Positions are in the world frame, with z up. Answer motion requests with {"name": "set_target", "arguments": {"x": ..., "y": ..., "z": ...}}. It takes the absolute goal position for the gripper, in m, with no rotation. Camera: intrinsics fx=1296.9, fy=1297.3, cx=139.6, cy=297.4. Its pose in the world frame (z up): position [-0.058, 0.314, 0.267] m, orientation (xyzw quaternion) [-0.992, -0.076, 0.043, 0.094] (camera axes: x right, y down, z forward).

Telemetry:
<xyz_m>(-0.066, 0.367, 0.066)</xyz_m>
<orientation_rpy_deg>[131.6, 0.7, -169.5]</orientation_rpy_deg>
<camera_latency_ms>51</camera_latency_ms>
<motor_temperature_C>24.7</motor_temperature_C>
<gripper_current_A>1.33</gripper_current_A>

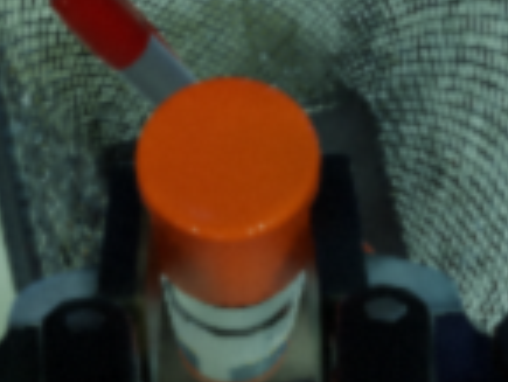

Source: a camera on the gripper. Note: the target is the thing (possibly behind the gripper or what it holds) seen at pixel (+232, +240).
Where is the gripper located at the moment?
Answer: (-0.066, 0.367, 0.066)
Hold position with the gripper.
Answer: {"name": "set_target", "arguments": {"x": -0.066, "y": 0.367, "z": 0.066}}
